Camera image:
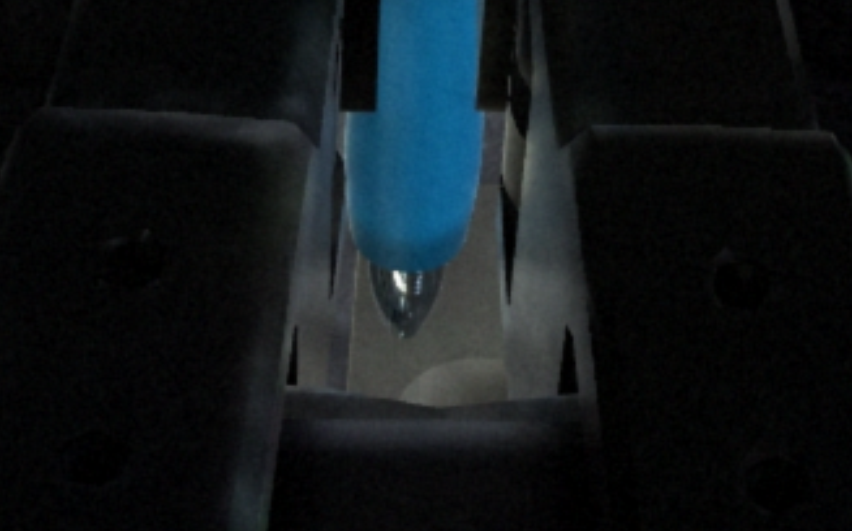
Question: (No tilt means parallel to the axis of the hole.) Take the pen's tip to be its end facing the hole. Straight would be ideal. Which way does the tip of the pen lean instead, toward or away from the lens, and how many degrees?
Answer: Away from the lens, 5°

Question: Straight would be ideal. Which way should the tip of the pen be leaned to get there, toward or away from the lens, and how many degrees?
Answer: Toward the lens, 5°

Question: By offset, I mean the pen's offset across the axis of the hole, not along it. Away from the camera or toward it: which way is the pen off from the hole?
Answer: away

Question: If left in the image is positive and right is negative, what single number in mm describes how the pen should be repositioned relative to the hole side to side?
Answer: -7.0 mm
